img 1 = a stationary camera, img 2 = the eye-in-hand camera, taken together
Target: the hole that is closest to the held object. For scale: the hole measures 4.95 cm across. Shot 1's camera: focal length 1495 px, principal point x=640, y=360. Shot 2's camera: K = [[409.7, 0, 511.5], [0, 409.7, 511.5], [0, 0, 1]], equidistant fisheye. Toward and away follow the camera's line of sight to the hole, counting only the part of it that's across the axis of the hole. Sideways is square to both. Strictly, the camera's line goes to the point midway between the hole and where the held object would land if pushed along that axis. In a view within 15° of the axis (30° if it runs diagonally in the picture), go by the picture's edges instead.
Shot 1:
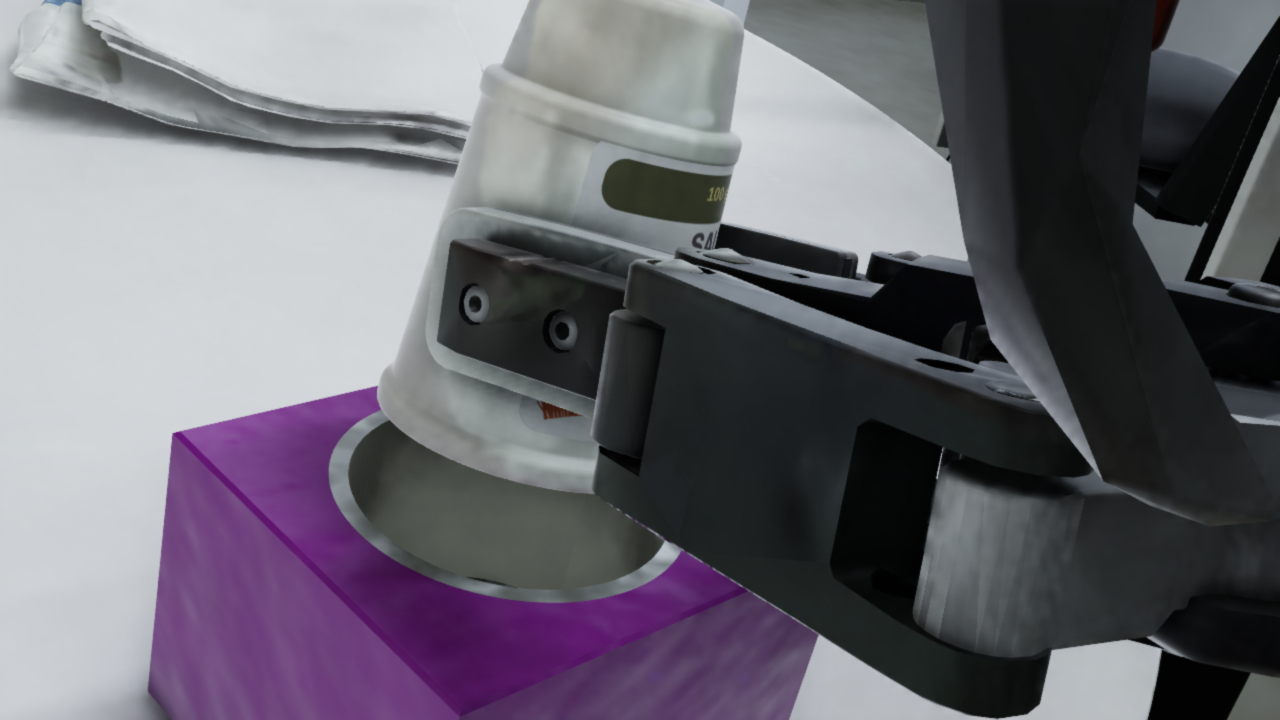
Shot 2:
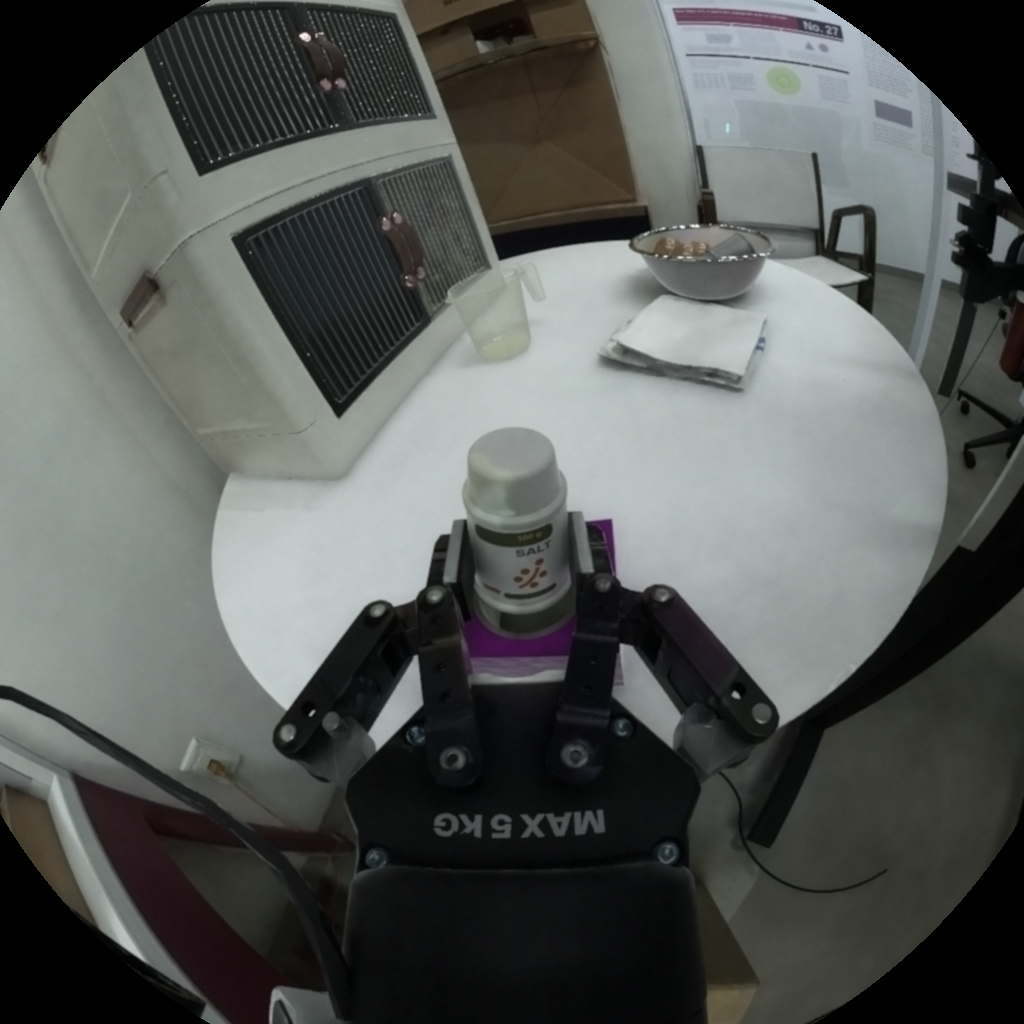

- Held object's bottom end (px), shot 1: x=522, y=434
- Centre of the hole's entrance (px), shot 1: x=511, y=489
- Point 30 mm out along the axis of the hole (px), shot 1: x=549, y=316
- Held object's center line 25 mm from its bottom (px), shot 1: x=563, y=276
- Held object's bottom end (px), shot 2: x=522, y=573
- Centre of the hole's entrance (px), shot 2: x=527, y=584
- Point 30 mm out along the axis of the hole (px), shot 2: x=510, y=548
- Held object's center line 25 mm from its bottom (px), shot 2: x=519, y=534
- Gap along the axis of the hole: 9.7 mm
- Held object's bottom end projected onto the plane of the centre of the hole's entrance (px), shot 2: x=528, y=583
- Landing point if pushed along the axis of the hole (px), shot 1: x=510, y=487

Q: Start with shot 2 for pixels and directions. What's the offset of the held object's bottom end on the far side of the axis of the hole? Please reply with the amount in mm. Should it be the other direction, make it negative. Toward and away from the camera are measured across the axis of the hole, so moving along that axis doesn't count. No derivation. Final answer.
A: 0.3

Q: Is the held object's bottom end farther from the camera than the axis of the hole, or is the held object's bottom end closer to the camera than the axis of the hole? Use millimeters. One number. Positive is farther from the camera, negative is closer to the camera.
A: 0.3

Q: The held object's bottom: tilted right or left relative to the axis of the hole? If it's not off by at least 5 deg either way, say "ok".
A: Left

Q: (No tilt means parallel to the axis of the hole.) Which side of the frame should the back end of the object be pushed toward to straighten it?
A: Left

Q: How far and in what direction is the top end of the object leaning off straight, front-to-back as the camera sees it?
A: 2° away from the camera

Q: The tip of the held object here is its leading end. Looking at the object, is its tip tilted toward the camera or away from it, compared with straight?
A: toward

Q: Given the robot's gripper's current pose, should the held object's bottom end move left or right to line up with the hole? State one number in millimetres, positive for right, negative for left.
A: -0.2
